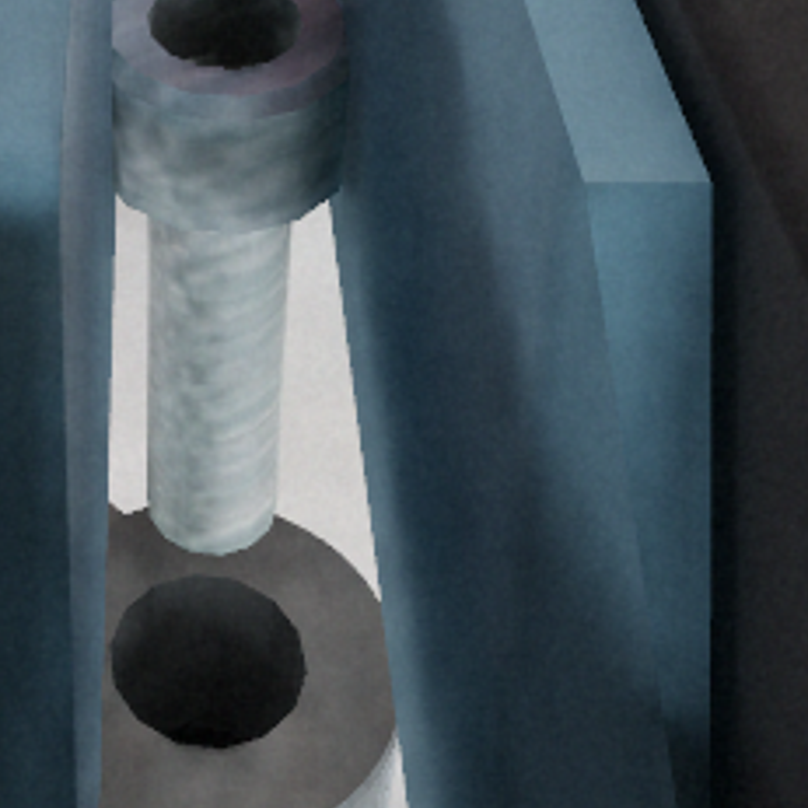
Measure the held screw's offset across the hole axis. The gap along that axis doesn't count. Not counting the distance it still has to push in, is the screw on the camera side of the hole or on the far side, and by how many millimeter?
On the far side, 4.9 mm.
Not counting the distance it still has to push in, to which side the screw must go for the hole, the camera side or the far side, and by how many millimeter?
To the camera side, 4.9 mm.
